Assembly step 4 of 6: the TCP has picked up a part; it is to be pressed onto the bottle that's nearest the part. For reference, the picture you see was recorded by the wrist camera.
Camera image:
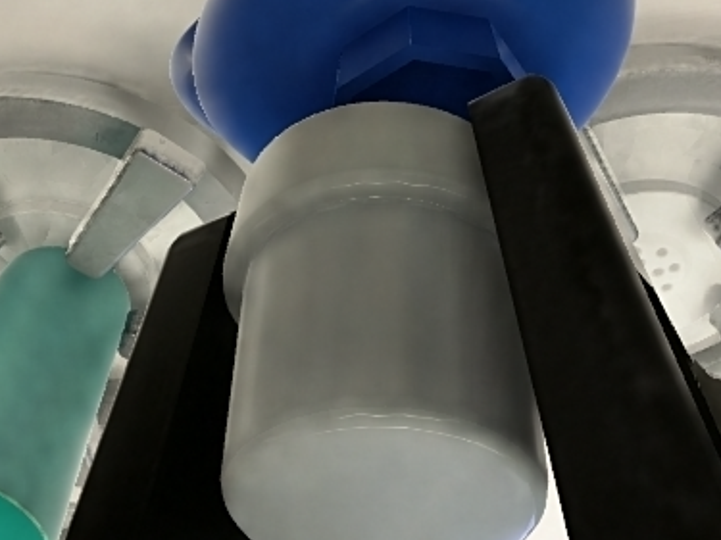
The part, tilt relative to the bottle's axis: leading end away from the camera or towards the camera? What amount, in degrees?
Towards, 6 degrees

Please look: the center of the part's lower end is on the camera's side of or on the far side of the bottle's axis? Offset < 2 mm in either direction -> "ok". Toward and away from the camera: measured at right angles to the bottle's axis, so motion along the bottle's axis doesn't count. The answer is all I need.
Far side

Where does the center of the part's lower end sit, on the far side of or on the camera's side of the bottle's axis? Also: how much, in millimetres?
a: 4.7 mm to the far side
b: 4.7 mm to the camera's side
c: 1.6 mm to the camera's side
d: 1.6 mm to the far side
a

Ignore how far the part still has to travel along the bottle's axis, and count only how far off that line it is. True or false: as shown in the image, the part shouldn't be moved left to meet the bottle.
True

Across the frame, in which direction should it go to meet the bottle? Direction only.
right

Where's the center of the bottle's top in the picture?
(433, 142)

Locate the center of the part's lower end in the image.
(384, 215)

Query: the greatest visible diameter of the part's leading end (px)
288 px

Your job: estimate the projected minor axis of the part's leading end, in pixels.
210 px

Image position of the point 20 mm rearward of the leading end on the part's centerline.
(382, 449)

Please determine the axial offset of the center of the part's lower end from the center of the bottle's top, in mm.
3.9 mm

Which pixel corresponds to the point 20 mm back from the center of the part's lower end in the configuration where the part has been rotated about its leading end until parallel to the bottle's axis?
(385, 429)

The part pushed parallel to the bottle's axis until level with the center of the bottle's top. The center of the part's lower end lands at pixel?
(384, 187)

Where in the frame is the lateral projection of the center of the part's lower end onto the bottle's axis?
(436, 168)

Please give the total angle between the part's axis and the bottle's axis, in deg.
6 degrees
